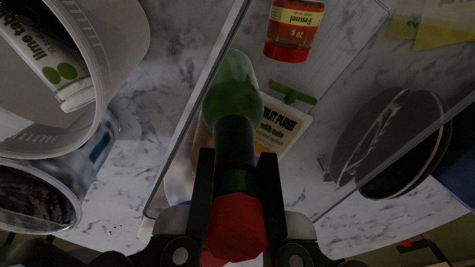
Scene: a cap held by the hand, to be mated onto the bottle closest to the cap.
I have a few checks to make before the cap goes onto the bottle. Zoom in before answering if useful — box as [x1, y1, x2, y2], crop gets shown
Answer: [180, 167, 280, 267]
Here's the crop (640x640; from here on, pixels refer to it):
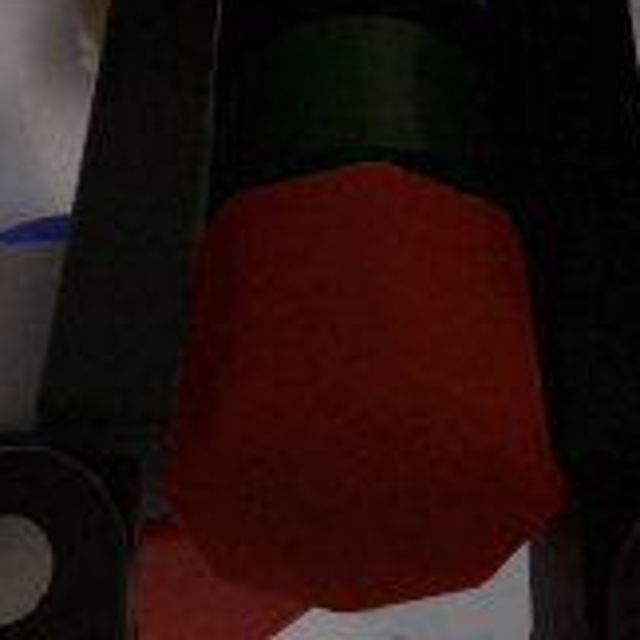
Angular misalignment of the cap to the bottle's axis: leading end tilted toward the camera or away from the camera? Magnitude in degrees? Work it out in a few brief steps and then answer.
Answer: Leading end at (355, 294)
10 mm back along its center line: (359, 431)
If it were straight, that would be at (360, 441)
The difference has a component of 9.8 px toward the camera
At about 8.81 px/mm, that's 9.8 / 8.81 = 1.1 mm
Its back end leans asin(1.1 / 10) = 6° that way, so its leading end points away from the camera
Final answer: 6° away
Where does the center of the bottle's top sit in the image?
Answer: (362, 240)
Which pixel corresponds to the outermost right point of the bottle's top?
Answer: (506, 234)
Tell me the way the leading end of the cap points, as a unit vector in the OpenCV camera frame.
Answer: [-0.03, -0.48, 0.87]
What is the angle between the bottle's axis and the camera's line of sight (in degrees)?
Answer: 54
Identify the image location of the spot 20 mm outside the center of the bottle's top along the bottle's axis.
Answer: (373, 540)
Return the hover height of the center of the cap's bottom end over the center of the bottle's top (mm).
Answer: 4.4
